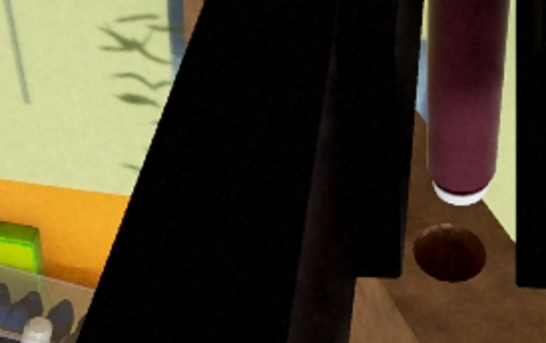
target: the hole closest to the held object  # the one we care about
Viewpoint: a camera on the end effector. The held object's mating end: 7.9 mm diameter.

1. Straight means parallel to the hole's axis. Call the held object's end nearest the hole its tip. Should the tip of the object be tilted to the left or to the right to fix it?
The tip should be tilted to the left.

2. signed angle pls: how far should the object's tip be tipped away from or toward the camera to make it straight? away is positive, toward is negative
-6°

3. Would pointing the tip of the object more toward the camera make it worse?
No

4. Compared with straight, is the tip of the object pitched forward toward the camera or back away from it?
The tip is pitched back away from the camera.
